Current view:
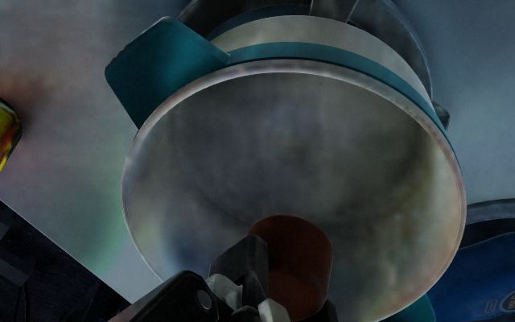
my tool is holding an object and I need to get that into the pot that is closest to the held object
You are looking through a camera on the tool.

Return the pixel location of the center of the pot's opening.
(287, 223)
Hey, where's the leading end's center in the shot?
(290, 241)
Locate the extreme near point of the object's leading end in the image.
(292, 212)
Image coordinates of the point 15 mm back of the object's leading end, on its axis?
(281, 275)
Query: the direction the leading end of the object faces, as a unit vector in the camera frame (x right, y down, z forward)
[0.22, -0.63, 0.75]
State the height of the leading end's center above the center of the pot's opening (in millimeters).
9.8 mm
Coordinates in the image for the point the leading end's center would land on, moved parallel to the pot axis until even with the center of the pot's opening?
(291, 223)
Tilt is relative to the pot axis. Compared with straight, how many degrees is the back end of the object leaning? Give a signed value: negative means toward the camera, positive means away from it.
+6°
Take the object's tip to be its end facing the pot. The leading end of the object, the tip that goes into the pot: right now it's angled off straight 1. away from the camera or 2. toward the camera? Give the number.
2
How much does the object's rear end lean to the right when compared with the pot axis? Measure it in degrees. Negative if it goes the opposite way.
-6
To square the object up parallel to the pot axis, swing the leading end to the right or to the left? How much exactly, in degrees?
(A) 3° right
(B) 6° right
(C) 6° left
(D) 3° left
C
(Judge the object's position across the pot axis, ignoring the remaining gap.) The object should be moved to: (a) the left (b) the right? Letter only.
a
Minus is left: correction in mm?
-1.5 mm
